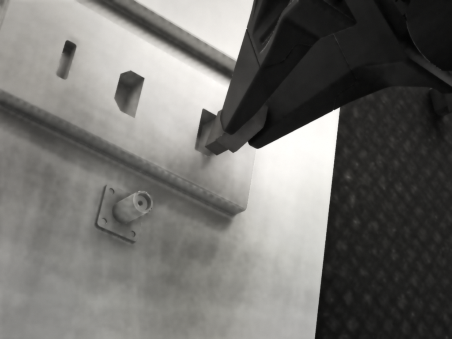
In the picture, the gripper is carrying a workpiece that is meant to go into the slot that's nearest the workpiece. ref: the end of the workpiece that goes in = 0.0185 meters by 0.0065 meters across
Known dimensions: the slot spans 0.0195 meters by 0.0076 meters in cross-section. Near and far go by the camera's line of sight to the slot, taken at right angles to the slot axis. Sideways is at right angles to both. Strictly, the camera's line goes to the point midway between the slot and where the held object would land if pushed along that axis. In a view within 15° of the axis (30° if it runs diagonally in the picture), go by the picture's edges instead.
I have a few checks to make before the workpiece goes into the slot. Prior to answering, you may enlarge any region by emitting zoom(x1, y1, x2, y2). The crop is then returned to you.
zoom(170, 90, 270, 190)
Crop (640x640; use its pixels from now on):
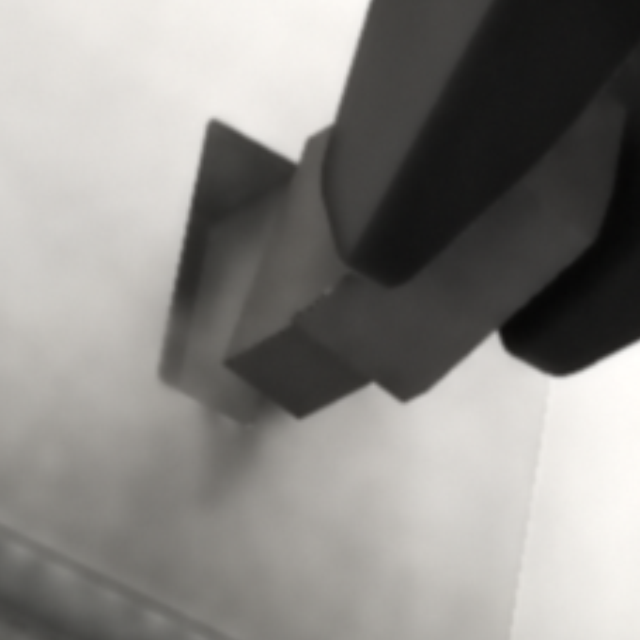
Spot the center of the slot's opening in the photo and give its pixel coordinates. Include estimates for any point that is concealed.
(231,271)
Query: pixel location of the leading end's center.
(304,277)
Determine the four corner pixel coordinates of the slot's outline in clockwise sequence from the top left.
(210,115), (303,167), (254,429), (156,379)
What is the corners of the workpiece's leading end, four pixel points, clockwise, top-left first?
(308,136), (384,194), (300,421), (221,363)
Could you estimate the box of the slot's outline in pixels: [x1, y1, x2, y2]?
[156, 115, 303, 429]
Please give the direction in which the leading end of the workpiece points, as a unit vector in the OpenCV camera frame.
[-0.60, 0.29, 0.74]
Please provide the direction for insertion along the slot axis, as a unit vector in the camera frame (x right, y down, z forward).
[-0.60, 0.30, 0.74]
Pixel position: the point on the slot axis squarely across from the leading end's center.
(258,256)
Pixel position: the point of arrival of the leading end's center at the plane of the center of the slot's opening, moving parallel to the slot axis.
(277,292)
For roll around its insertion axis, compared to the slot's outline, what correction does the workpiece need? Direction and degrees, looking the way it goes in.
Counterclockwise 9°
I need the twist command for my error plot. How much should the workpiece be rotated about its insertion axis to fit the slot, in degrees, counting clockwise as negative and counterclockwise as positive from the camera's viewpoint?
9°
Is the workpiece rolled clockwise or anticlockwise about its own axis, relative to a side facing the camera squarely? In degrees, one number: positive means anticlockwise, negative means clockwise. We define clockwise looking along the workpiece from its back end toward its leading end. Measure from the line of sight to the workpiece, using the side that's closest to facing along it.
32
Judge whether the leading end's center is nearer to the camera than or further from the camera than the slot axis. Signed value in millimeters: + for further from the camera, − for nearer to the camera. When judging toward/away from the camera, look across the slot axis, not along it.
3
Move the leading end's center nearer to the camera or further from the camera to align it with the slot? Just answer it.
Nearer
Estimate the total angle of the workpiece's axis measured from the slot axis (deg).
1
